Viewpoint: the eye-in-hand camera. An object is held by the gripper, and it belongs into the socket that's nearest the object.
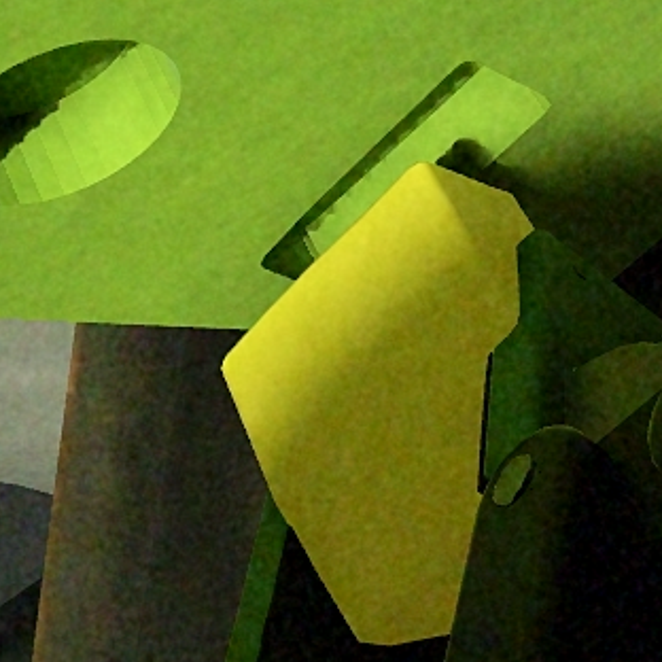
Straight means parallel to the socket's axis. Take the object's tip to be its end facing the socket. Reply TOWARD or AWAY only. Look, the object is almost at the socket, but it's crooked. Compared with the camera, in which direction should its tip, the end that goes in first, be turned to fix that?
TOWARD

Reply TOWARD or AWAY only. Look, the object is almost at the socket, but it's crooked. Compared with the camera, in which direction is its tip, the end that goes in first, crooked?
AWAY

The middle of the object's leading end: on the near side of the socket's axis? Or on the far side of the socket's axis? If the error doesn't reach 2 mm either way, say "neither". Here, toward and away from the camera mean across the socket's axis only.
near side

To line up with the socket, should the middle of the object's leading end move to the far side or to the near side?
far side
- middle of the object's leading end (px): (357, 280)
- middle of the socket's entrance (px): (400, 187)
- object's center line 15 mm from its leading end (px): (420, 393)
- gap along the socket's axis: 9 mm
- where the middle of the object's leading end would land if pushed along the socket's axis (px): (324, 220)
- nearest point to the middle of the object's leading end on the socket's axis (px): (434, 246)
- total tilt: 3°
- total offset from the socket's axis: 10 mm
